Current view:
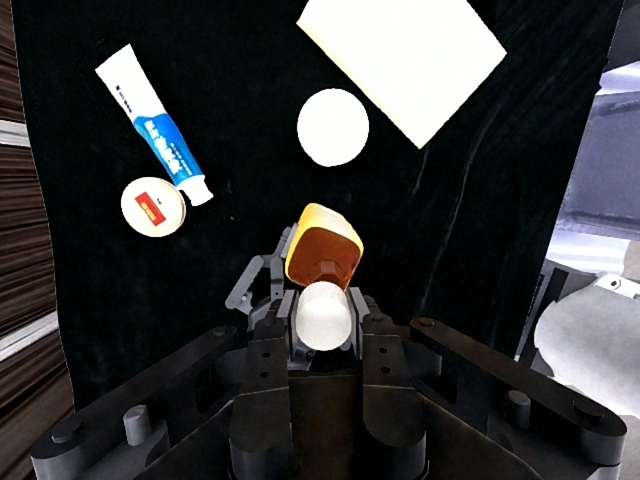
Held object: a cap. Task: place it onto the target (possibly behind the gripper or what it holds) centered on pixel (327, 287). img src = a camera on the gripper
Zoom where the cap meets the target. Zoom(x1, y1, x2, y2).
zoom(270, 240, 370, 340)
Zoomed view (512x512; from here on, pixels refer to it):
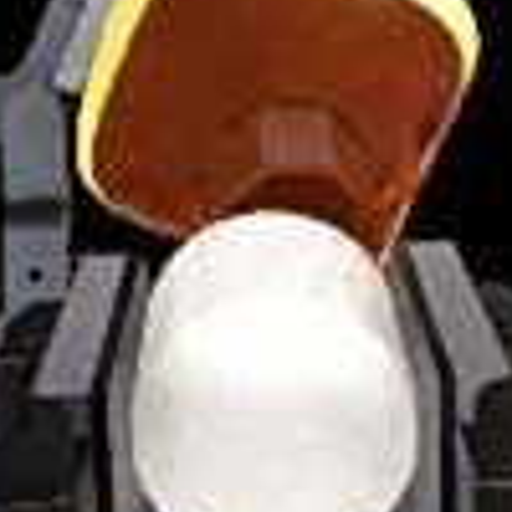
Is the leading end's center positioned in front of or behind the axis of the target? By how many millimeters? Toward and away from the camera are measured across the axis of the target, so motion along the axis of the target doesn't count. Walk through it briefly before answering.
Leading end at (270, 331), target at (295, 245)
Gap along the axis ≈ 14.8 mm
Pushed straight on, it lands at (266, 276)
Its miss has a component of 27.8 px away from the viewer
Scale that way ≈ 7.3 px/mm
Offset = 27.8 / 7.3 = 3.8 mm
Answer: 3.8 mm behind
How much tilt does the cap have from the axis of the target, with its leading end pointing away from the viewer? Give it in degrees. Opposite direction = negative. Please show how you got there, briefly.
If it were straight, the cap would be seen about 28° from end-on
It's seen about 24° from end-on
Its tail end leans 28 - 24 = 4° toward the viewer, so its leading end points away from the viewer
Answer: 4
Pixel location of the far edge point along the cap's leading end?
(282, 447)
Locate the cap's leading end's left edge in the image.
(146, 343)
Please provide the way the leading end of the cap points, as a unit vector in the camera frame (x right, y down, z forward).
[-0.01, -0.17, 0.99]
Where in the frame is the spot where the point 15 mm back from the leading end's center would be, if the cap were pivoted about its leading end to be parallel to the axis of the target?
(275, 399)
